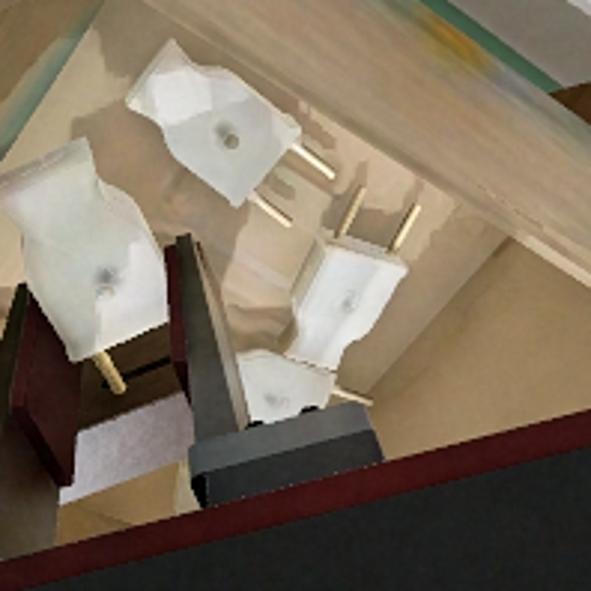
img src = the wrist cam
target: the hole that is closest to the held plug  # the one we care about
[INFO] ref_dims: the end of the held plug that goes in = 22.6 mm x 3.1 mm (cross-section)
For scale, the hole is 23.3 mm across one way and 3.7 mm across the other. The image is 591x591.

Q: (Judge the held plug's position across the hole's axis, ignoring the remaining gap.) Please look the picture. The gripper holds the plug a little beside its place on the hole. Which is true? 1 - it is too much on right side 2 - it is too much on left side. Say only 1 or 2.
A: 1
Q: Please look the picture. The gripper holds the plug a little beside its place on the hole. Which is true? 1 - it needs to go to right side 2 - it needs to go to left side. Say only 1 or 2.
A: 2
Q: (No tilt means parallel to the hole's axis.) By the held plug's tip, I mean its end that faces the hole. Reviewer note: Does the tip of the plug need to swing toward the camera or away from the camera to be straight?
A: The tip needs to swing 9° toward the camera.
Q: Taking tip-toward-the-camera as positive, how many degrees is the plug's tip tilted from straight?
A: -9 degrees
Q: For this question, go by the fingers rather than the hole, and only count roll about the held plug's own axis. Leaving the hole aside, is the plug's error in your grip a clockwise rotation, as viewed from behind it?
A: No
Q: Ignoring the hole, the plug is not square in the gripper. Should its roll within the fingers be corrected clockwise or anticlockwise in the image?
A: Clockwise
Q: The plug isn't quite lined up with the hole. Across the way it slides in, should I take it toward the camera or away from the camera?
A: away
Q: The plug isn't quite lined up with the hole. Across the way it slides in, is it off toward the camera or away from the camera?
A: toward
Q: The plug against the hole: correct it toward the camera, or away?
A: away
